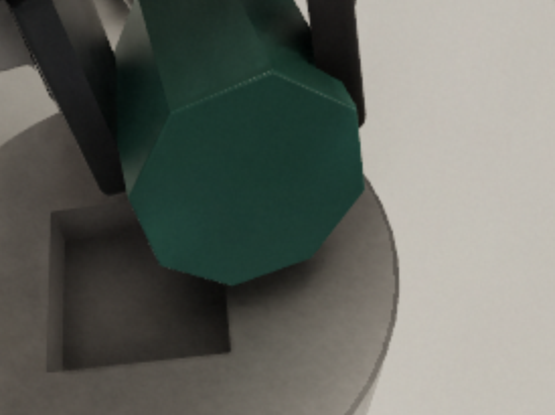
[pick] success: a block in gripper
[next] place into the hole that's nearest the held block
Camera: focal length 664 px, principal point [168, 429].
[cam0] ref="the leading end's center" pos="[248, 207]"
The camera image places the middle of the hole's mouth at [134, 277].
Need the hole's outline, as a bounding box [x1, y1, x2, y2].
[45, 188, 231, 373]
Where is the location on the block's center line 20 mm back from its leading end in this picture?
[224, 123]
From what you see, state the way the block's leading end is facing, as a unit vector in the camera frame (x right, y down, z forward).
[0.32, 0.50, 0.80]
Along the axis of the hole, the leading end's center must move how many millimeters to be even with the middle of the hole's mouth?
6.4 mm
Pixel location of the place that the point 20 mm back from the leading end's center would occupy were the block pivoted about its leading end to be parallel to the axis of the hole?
[243, 133]
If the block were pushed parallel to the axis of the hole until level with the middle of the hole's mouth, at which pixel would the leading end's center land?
[249, 227]
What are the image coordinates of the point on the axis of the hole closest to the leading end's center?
[128, 259]
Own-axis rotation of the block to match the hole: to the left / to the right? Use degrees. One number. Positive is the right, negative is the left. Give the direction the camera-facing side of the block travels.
-9
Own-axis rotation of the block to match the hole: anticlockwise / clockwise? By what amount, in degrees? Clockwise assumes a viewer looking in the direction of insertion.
9 degrees clockwise
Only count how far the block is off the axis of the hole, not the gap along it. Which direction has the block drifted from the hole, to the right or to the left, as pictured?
It has drifted to the right.
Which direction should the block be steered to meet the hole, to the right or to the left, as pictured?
It should be steered to the left.
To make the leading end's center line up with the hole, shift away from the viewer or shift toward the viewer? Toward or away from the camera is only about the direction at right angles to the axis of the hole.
toward
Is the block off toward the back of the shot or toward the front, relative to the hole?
Toward the back
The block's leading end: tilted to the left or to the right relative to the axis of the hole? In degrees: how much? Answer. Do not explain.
8 degrees right
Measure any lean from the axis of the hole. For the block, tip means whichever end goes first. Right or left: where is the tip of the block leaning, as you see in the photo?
right
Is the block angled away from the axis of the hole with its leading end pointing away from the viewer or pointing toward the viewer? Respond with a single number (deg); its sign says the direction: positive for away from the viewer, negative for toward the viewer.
-12
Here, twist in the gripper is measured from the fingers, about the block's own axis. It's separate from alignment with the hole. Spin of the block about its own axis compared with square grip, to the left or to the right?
right
